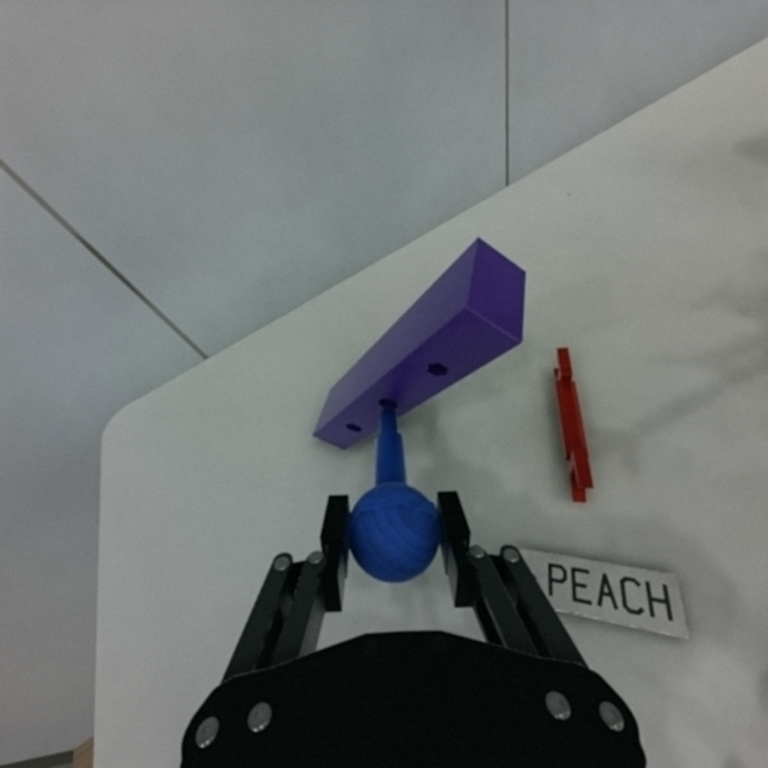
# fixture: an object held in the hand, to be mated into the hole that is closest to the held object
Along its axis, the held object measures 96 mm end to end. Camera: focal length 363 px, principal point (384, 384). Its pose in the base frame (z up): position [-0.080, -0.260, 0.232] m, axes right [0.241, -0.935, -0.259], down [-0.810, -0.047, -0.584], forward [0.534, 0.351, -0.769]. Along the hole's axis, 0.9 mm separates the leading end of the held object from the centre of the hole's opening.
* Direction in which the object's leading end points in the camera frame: [-0.02, -0.52, 0.85]
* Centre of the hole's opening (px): (388, 404)
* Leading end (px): (387, 406)

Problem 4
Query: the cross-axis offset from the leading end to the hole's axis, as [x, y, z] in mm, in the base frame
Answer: [0.0, -0.2, 1.5]
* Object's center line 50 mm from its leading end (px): (390, 472)

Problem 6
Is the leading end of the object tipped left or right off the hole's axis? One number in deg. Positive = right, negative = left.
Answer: -10

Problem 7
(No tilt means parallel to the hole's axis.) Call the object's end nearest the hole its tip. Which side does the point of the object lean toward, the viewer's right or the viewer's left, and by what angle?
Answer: The viewer's left, 10°

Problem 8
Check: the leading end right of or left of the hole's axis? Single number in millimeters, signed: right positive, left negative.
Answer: 0

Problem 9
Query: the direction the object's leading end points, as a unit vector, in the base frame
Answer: [0.87, 0.34, -0.35]

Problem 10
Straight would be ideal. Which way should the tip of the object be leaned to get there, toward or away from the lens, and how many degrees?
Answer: Toward the lens, 28°

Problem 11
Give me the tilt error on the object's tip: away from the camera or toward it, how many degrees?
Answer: Away from the camera, 28°
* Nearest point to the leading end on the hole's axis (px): (387, 405)
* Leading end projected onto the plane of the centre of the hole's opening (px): (388, 405)

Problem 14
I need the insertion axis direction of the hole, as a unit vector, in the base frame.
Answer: [1.00, 0.00, 0.00]
